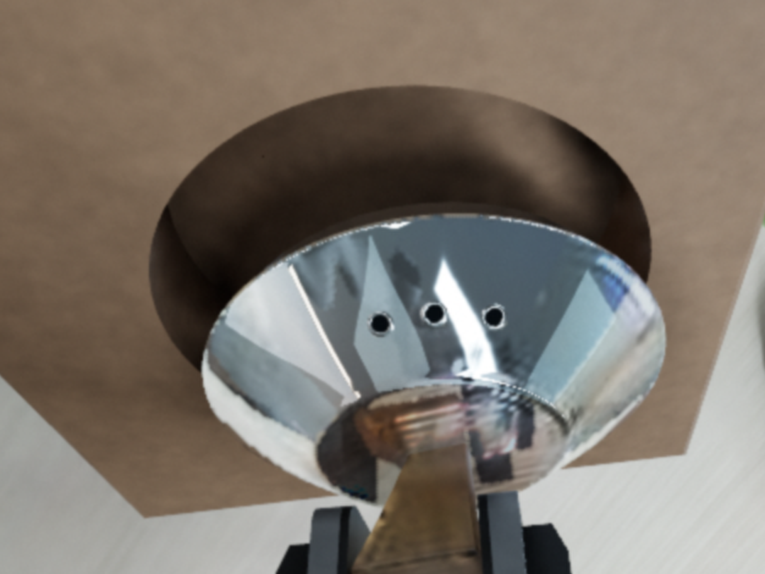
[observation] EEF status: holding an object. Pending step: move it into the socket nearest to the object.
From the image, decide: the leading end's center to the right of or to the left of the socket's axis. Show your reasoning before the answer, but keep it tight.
Leading end at [431, 354], socket at [403, 305]
Gap along the axis ≈ 1.4 mm
Pushed straight in, it lands at [430, 348]
Its miss has a component of 24.0 px to the right
Scale that way ≈ 5.71 px/mm
Offset = 24.0 / 5.71 = 4.2 mm
Answer: right
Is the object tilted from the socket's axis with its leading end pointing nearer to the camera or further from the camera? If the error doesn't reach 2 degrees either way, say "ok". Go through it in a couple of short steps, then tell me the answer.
If it were straight, the object would be seen about 53° from end-on
It's seen about 53° from end-on
Its rear end leans 53 - 53 = 0°
Answer: ok
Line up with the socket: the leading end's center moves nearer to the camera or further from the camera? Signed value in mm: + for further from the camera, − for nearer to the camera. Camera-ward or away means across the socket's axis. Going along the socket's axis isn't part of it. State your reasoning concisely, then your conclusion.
Leading end at [431, 354], socket at [403, 305]
Gap along the axis ≈ 1.4 mm
Pushed straight in, it lands at [430, 348]
Its miss has a component of 45.7 px further from the camera
Scale that way ≈ 3.65 px/mm
Offset = 45.7 / 3.65 = 12.5 mm
Answer: -12.5
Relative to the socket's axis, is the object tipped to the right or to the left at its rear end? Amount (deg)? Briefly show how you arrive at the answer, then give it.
Leading end at [431, 354]
30 mm back along its center line: [445, 503]
If it were straight, that would be at [445, 503]
The difference has a component of 0.4 px to the right
At about 6.24 px/mm, that's 0.4 / 6.24 = 0.1 mm
Its rear end leans asin(0.1 / 30) = 0° that way
Answer: 0 degrees
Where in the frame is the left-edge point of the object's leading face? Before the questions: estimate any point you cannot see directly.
[235, 371]
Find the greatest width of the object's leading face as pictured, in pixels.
402
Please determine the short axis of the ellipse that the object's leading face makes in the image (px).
250
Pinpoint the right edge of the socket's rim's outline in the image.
[646, 284]
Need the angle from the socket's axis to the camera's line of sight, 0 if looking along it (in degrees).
49
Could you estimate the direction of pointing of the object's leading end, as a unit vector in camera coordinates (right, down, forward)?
[-0.06, -0.84, 0.53]
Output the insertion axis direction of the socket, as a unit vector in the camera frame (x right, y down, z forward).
[-0.06, -0.85, 0.53]
